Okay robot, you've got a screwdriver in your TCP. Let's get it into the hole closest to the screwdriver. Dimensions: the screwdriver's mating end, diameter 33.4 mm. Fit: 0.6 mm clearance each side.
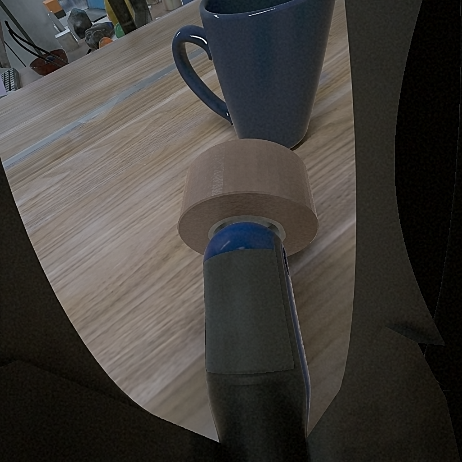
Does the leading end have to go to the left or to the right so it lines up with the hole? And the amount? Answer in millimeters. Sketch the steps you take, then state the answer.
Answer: Leading end at (241, 227), hole at (246, 237)
Gap along the axis ≈ 5.3 mm
Pushed straight in, it lands at (241, 217)
Its miss has a component of 5.1 px to the left
Scale that way ≈ 2.06 px/mm
Offset = 5.1 / 2.06 = 2.5 mm
Answer: right, 2.5 mm
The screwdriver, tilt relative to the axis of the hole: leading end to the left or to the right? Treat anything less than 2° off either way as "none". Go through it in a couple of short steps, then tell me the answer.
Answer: Leading end at (241, 227)
50 mm back along its center line: (255, 358)
If it were straight, that would be at (240, 359)
The difference has a component of 14.5 px to the right
At about 3.0 px/mm, that's 14.5 / 3.0 = 4.8 mm
Its rear end leans asin(4.8 / 50) = 6° that way, so its leading end points to the left
Answer: left
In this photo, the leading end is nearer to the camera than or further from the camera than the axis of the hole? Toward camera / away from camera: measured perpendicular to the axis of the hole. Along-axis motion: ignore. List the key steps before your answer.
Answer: Leading end at (241, 227), hole at (246, 237)
Gap along the axis ≈ 5.3 mm
Pushed straight in, it lands at (241, 217)
Its miss has a component of 19.1 px nearer to the camera
Scale that way ≈ 1.07 px/mm
Offset = 19.1 / 1.07 = 17.9 mm
Answer: nearer
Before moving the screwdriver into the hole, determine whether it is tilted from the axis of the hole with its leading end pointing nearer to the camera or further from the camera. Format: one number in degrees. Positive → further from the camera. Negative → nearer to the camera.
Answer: -6
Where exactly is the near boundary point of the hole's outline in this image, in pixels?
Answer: (246, 218)
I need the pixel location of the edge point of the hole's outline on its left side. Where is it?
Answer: (213, 237)
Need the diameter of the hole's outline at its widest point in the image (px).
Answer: 67 px
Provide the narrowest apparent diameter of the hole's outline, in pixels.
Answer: 33 px
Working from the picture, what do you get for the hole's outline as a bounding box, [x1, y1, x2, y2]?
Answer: [213, 218, 280, 251]
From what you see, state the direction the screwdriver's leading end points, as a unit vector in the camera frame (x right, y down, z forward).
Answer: [-0.07, -0.90, 0.42]
